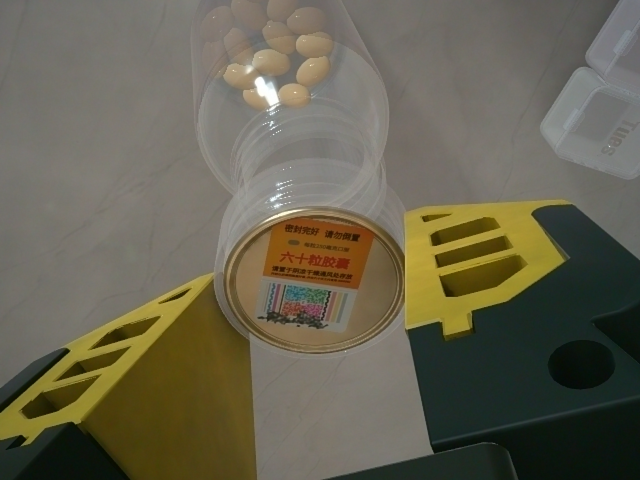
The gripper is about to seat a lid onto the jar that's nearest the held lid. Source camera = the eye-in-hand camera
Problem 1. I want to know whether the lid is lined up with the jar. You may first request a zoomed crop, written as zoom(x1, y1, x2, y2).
zoom(100, 90, 420, 410)
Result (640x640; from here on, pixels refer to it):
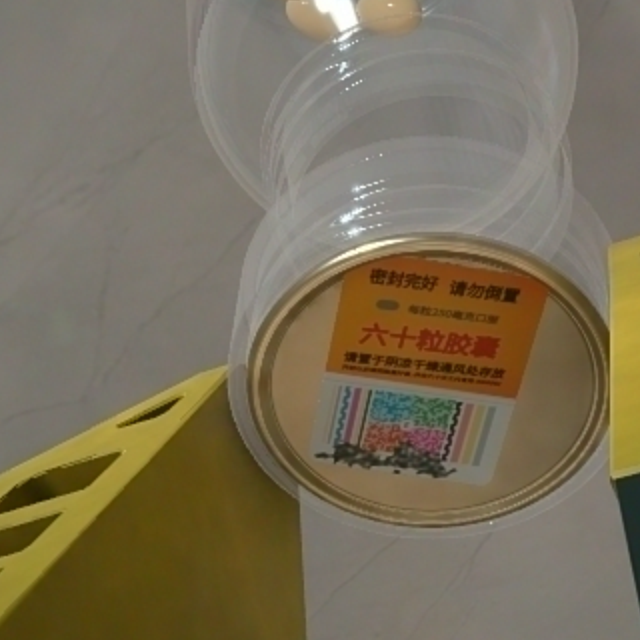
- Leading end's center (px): [431, 302]
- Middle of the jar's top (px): [427, 214]
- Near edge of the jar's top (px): [394, 86]
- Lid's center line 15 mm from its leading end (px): [433, 394]
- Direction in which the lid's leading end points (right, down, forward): [-0.02, -0.57, 0.82]
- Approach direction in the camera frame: [-0.16, -0.61, 0.78]
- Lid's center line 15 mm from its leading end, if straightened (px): [456, 399]
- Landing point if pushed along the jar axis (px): [409, 216]
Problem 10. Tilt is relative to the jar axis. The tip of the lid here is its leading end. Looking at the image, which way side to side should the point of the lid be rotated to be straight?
Left
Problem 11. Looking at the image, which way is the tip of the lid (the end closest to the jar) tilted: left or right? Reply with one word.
right
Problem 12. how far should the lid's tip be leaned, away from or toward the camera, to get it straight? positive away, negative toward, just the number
-5°
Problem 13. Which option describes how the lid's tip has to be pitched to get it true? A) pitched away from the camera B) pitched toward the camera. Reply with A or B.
B
